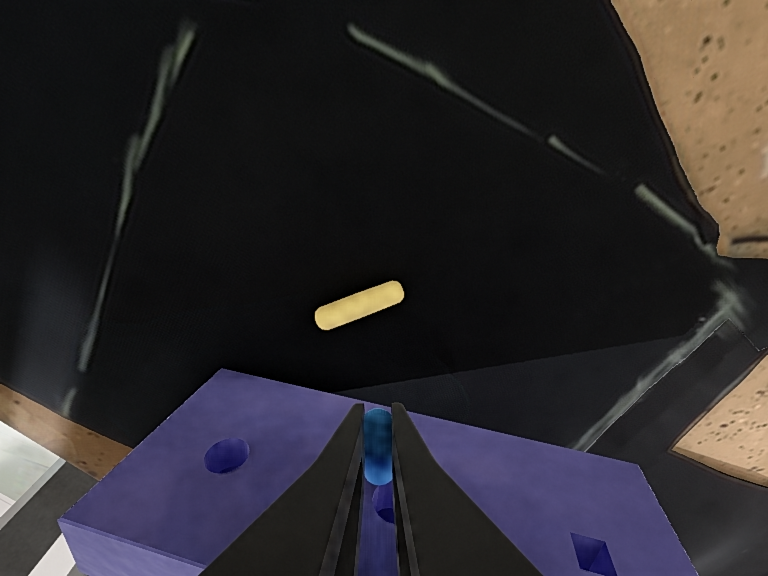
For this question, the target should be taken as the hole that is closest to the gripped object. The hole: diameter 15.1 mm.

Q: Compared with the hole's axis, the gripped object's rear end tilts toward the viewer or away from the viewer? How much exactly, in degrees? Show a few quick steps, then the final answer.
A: Leading end at (379, 474)
20 mm back along its center line: (377, 428)
If it were straight, that would be at (386, 428)
The difference has a component of 1.8 px toward the viewer
At about 2.58 px/mm, that's 1.8 / 2.58 = 0.7 mm
Its rear end leans asin(0.7 / 20) = 2° that way, so its leading end points away from the viewer
Final answer: Toward, 2°
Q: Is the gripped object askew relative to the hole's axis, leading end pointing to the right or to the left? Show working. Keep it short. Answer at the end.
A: Leading end at (379, 474)
20 mm back along its center line: (377, 428)
If it were straight, that would be at (386, 428)
The difference has a component of 8.2 px to the left
At about 3.34 px/mm, that's 8.2 / 3.34 = 2.5 mm
Its rear end leans asin(2.5 / 20) = 7° that way, so its leading end points to the right
Final answer: Right
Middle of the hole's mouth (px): (395, 500)
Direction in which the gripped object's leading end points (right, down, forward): [0.03, 0.91, 0.42]
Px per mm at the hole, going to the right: 3.0
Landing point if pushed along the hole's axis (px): (376, 496)
